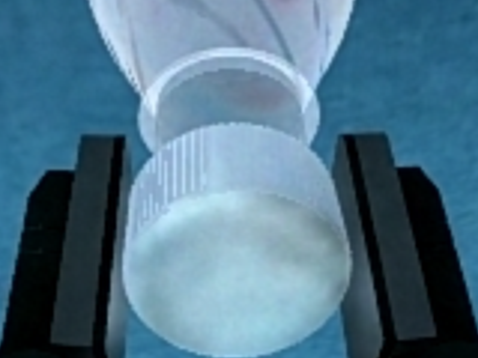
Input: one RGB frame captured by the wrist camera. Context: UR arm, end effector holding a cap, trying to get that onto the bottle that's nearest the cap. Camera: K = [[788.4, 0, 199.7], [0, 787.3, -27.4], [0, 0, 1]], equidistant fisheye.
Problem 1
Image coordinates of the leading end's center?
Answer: (232, 211)
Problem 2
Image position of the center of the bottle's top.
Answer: (229, 124)
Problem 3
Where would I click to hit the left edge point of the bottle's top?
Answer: (138, 128)
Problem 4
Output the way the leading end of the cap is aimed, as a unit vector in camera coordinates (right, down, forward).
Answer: [-0.01, -0.30, 0.95]
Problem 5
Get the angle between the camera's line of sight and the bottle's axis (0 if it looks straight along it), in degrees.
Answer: 45°
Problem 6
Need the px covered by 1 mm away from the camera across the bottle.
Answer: 4.0
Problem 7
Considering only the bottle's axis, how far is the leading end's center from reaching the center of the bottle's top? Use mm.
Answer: 20.0 mm
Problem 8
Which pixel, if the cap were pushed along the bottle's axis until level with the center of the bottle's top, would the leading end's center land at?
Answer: (228, 123)
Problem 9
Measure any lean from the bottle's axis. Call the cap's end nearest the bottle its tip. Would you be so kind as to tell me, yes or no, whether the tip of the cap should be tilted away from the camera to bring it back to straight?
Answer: No
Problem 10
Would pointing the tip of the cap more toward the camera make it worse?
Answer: No
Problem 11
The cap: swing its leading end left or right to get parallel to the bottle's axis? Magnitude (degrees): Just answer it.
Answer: Right, 1°
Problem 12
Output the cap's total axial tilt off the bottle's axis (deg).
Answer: 16°
